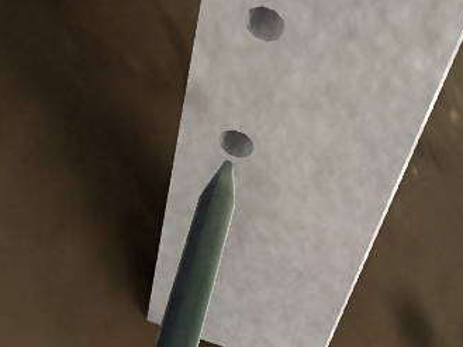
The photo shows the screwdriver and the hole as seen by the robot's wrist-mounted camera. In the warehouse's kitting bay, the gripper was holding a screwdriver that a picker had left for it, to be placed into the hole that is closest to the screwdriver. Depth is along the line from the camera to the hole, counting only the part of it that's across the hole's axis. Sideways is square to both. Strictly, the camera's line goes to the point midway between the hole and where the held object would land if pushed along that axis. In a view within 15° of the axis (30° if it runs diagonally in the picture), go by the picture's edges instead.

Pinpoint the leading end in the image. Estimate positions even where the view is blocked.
(227, 164)
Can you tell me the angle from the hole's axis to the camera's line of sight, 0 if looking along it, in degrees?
48°
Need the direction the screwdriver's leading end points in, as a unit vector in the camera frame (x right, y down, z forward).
[0.12, -0.71, 0.69]
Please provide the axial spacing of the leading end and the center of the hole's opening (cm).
0.74 cm
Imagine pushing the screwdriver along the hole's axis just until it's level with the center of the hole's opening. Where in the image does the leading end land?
(240, 135)
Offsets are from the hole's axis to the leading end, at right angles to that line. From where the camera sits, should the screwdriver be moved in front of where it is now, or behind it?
behind
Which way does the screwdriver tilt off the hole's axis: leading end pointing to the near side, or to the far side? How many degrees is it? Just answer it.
Far side, 5°
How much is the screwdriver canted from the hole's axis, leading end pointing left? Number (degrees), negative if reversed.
6
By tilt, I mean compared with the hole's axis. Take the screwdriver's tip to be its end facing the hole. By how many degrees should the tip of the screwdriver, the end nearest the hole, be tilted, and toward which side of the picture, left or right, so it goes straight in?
6° to the right
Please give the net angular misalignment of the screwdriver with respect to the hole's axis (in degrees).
8°
